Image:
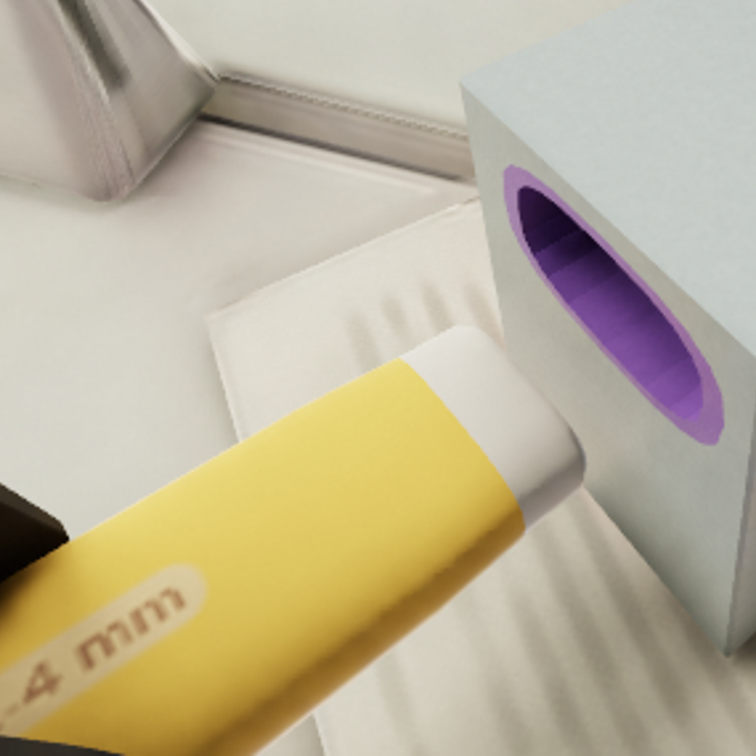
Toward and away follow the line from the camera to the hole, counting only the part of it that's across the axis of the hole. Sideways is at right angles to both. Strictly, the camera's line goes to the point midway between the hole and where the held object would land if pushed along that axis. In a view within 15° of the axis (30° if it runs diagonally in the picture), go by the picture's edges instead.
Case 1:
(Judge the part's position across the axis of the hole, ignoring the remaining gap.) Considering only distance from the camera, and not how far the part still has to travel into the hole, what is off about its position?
It is too far from the camera
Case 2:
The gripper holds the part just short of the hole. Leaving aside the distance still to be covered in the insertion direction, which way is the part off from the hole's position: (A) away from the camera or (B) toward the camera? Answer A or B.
A
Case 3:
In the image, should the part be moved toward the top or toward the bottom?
Top
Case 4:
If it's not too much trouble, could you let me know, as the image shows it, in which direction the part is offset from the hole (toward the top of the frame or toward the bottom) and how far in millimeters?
Toward the bottom of the frame, 4.5 mm
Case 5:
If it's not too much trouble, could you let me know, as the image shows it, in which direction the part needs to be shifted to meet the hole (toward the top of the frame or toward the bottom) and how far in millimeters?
Toward the top of the frame, 4.5 mm
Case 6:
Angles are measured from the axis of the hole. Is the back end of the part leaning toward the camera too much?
Yes
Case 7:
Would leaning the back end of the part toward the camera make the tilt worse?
Yes
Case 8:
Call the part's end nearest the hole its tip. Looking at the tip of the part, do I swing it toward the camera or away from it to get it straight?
Toward
